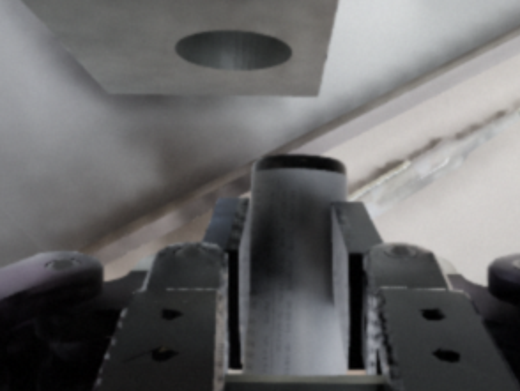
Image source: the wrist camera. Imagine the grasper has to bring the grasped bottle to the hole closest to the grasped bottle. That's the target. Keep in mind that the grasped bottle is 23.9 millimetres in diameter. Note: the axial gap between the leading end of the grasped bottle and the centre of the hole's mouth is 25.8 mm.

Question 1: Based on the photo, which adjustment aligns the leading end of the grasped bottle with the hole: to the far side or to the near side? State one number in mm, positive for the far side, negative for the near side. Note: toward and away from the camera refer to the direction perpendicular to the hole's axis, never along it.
-7.5
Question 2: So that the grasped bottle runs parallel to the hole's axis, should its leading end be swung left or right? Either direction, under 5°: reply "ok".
ok
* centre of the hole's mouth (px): (233, 52)
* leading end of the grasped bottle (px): (300, 161)
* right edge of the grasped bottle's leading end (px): (346, 163)
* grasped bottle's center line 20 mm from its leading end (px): (297, 243)
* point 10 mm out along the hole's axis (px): (232, 90)
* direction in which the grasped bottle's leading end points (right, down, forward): [0.04, -0.96, 0.28]
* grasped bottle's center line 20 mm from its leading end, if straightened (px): (299, 243)
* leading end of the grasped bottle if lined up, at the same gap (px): (229, 154)
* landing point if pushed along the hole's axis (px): (300, 63)
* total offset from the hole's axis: 18.8 mm
